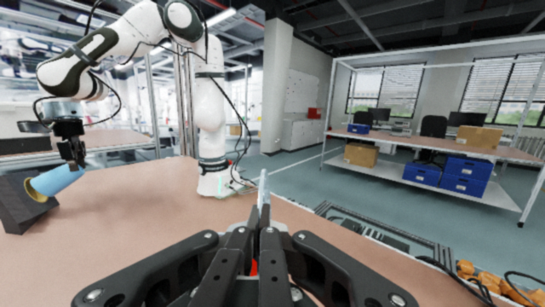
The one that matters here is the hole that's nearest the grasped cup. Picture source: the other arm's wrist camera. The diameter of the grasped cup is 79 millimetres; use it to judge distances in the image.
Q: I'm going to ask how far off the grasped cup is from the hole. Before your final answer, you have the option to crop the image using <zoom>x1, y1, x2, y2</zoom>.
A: <zoom>0, 120, 100, 220</zoom>
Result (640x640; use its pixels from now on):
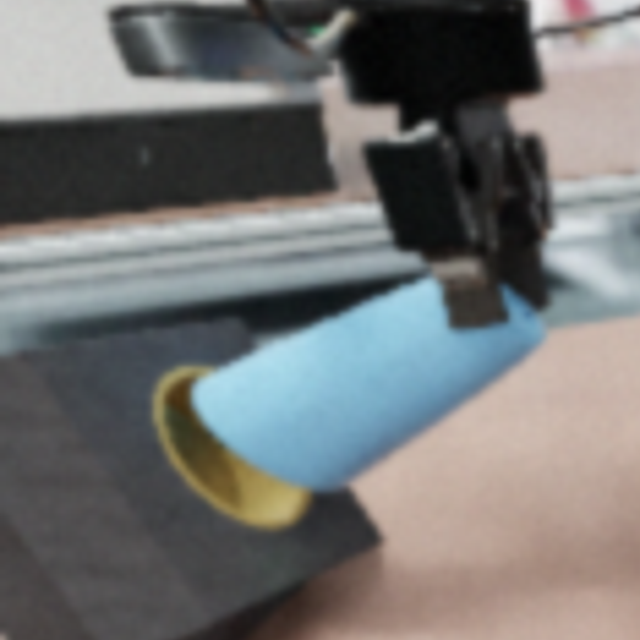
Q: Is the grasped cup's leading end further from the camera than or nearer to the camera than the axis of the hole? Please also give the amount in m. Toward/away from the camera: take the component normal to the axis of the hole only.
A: Unclear from this view: somewhere between 0.0010 m further and 0.0190 m further. I'd look again from closer, or from another side.
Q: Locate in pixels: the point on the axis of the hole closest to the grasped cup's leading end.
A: (267, 436)
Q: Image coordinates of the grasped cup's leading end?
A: (274, 434)
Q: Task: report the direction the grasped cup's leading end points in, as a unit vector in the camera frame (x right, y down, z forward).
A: [-0.71, 0.59, -0.38]
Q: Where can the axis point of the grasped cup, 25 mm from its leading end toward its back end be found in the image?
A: (330, 403)
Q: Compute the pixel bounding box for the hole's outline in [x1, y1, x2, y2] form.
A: [163, 374, 304, 519]
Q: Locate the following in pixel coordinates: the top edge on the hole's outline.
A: (186, 375)
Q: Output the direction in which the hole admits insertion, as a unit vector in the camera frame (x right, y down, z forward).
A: [-0.81, 0.40, -0.43]
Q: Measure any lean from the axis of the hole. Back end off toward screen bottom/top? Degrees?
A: Toward screen top, 13°
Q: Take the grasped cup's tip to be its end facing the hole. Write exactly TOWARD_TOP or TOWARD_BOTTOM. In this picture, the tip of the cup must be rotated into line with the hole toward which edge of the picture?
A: TOWARD_TOP
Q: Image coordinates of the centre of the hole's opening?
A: (237, 446)
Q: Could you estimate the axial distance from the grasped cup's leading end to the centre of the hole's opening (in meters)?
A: 0.0115
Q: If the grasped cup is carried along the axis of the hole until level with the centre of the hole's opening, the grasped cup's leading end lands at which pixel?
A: (245, 444)
